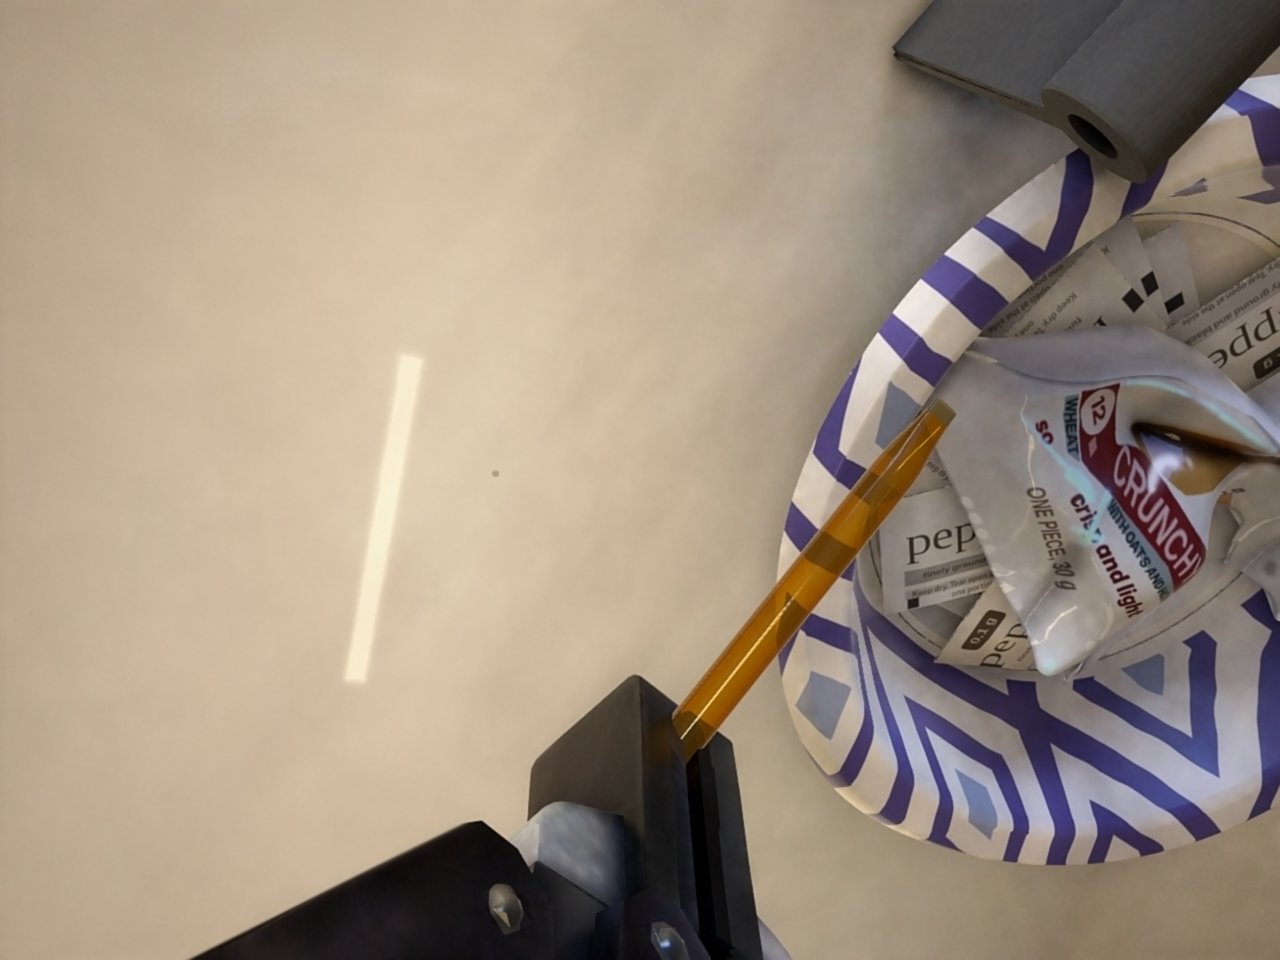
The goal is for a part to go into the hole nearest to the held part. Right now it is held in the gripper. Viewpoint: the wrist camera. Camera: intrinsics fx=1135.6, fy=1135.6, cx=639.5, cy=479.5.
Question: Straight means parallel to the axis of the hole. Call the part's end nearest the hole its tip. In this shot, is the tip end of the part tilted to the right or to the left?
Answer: It's tilted to the left.

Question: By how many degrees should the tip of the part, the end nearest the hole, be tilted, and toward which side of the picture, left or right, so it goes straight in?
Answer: 5° to the right

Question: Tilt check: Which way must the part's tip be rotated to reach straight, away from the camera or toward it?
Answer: The tip must be rotated 12° toward the camera.

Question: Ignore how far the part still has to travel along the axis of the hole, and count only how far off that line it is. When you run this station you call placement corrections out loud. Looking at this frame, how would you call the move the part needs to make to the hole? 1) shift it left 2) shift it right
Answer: 1
